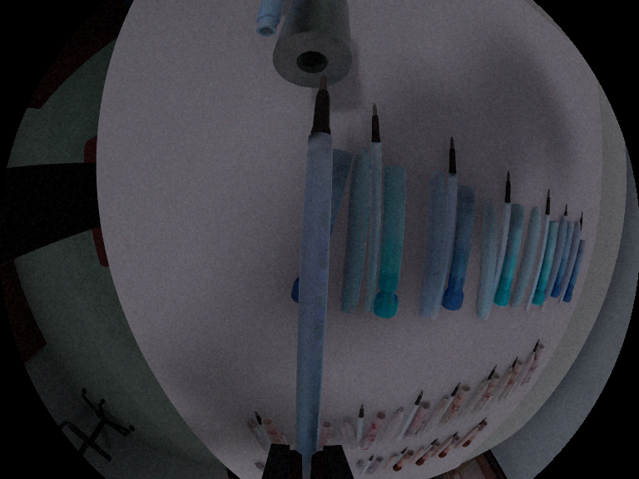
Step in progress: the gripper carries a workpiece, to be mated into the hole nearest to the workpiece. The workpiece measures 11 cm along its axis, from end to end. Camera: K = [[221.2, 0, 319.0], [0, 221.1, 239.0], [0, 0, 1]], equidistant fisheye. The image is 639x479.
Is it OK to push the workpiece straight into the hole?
No. Shift the workpiece 3.6 mm left and 2.2 mm away from the camera. Then guide it straight in.

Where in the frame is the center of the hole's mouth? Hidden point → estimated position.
(312, 62)

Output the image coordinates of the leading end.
(324, 75)

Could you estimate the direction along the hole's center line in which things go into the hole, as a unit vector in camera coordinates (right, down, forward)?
[0.05, -0.99, 0.11]

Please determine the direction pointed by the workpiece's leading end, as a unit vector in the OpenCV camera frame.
[0.05, -0.99, 0.10]

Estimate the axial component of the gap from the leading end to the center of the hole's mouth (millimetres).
8.3

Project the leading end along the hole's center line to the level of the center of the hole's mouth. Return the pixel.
(325, 58)

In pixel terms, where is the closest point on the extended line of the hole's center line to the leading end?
(310, 80)
